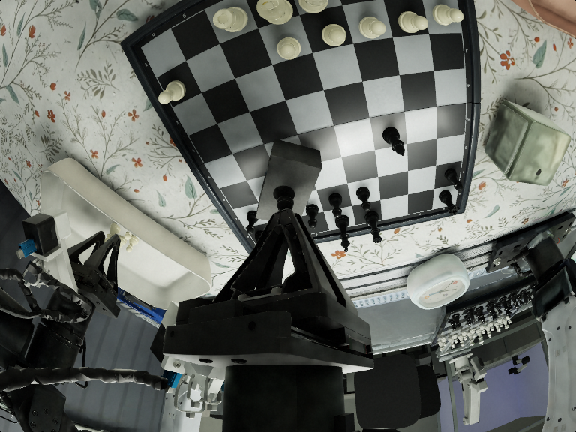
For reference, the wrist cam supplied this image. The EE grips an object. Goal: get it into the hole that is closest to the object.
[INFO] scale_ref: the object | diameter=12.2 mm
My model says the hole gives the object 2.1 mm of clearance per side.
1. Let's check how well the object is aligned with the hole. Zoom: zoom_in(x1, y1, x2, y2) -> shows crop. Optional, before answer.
zoom_in(240, 130, 340, 230)
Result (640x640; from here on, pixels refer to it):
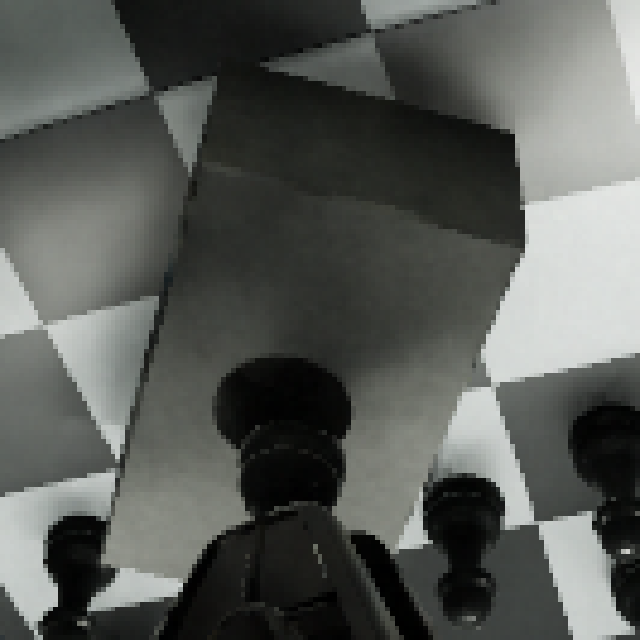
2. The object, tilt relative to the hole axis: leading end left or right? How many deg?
right, 3 degrees
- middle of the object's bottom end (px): [293, 455]
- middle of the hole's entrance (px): [282, 411]
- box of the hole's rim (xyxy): [212, 356, 352, 464]
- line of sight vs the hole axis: 39 degrees
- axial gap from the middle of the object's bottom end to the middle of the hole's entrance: 7.7 mm
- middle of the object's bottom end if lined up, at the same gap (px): [278, 454]
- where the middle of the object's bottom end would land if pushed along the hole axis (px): [297, 412]
